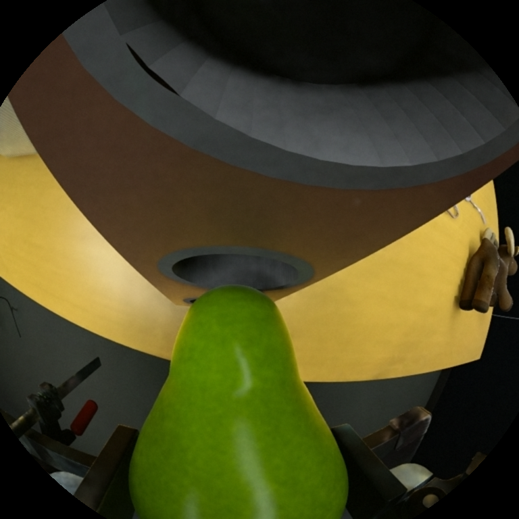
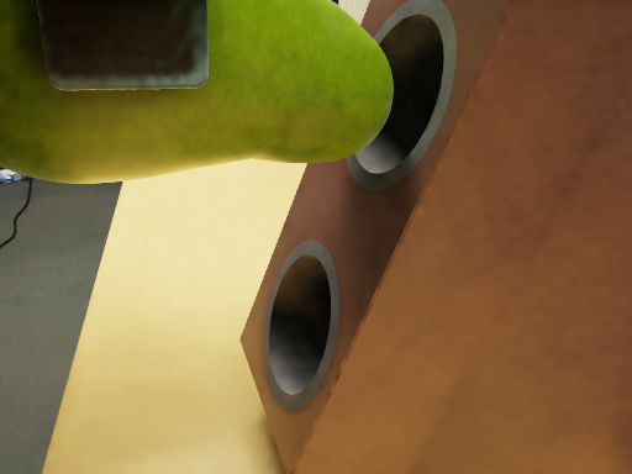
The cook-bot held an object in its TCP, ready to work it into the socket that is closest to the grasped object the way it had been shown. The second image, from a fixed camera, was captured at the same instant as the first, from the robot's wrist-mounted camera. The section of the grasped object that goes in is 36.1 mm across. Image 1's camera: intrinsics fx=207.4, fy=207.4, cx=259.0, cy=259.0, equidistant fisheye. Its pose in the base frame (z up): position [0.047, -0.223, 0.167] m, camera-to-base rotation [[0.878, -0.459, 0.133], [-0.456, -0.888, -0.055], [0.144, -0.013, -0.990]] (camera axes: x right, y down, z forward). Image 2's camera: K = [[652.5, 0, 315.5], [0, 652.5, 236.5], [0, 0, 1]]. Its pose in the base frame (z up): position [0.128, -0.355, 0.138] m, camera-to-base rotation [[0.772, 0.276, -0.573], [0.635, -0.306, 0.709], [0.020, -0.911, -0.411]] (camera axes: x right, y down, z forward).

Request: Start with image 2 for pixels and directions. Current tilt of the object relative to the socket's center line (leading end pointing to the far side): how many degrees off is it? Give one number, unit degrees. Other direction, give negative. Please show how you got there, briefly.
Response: If it were straight, the object would be seen about 62° from end-on
It's seen about 61° from end-on
Its back end leans 62 - 61 = 1° to the near side, so its leading end points to the far side
Answer: 1
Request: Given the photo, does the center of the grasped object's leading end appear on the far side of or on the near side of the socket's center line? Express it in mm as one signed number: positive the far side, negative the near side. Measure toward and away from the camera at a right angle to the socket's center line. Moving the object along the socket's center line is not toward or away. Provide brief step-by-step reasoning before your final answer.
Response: Image 2: leading end at (377, 111), socket at (393, 94)
Image 1: leading end at (235, 288), socket at (235, 276)
Let g be the gap along the axis, d the offset away from image 2's camera, and s the offset downward in image 2
s ≈ 4.7 mm
In image 2 it looks 2.1 mm out along the axis: 0.88 g + 0.48 d - 0.01 s = 2.1
In image 1 it looks 0.0 mm across the axis (right is positive): -1.0 d + 0.04 s = 0.0
Solving: g = 2.3 mm, d = 0.2 mm
Answer: 0.2
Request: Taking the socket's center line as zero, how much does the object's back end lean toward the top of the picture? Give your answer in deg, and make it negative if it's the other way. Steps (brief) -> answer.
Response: Leading end at (377, 111)
30 mm back along its center line: (260, 67)
If it were straight, that would be at (258, 74)
The difference has a component of 7.3 px toward the top of the picture
At about 4.87 px/mm, that's 7.3 / 4.87 = 1.5 mm
Its back end leans asin(1.5 / 30) = 3° that way, so its leading end points toward the bottom of the picture
Answer: 3
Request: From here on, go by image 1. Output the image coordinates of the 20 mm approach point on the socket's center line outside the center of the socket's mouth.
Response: (233, 346)
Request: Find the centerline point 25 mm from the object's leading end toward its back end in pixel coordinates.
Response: (234, 369)
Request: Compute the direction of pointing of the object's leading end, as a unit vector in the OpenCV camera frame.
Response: [-0.01, -0.92, 0.38]
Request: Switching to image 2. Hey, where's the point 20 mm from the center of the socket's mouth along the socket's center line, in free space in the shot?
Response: (316, 69)
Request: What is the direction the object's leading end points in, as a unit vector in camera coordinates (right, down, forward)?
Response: [0.86, 0.22, 0.46]
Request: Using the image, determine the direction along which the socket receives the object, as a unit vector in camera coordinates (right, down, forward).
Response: [0.88, 0.18, 0.43]
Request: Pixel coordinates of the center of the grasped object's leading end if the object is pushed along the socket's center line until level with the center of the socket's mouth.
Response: (386, 114)
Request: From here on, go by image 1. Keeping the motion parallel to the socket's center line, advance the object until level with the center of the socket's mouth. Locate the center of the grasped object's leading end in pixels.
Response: (235, 280)
